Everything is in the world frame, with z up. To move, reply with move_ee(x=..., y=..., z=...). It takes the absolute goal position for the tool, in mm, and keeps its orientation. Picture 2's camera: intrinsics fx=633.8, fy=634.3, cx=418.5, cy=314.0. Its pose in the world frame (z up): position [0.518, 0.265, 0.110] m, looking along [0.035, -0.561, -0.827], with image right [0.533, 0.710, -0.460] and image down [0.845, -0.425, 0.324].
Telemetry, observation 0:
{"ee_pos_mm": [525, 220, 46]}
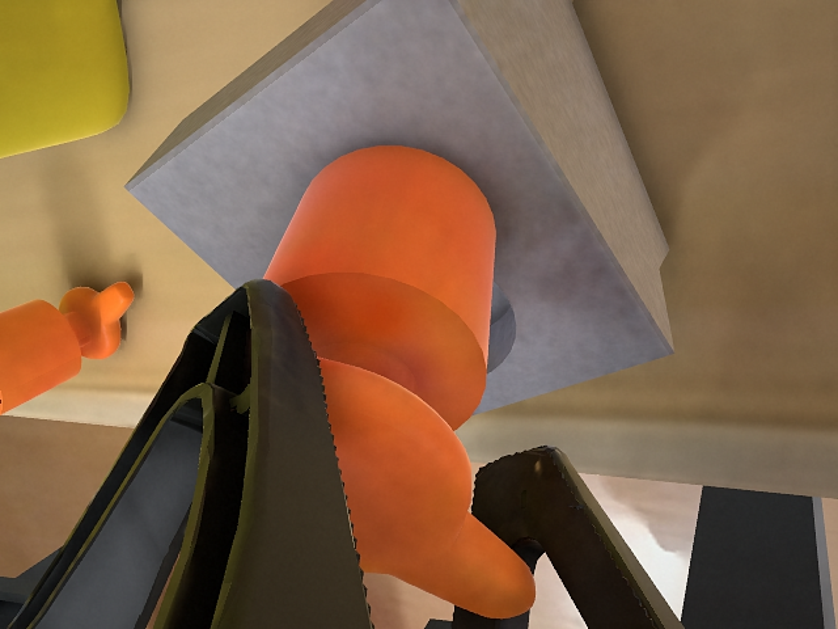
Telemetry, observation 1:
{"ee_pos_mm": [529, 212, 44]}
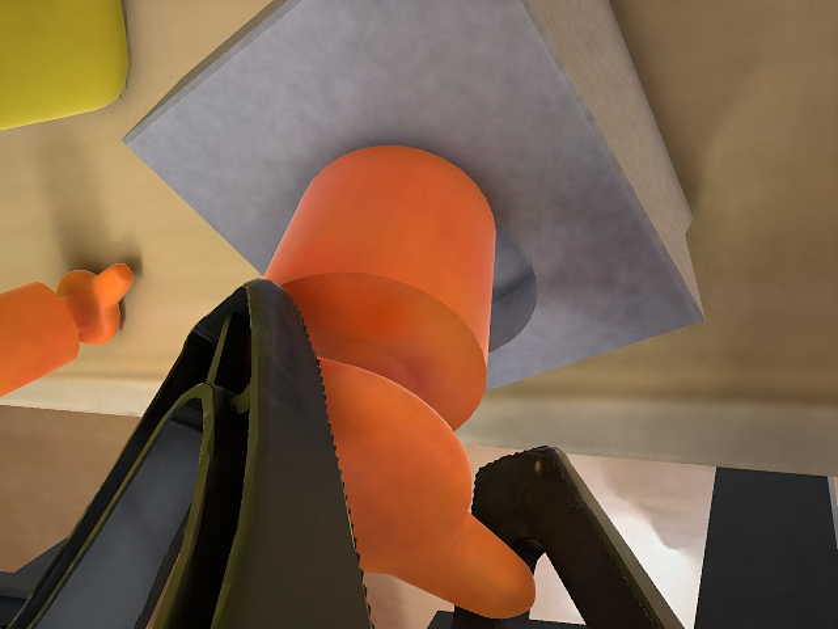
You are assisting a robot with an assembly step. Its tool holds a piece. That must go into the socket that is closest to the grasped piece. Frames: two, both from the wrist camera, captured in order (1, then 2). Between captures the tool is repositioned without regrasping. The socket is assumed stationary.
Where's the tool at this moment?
[529, 212, 44]
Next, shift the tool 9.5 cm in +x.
move_ee(x=624, y=212, z=44)
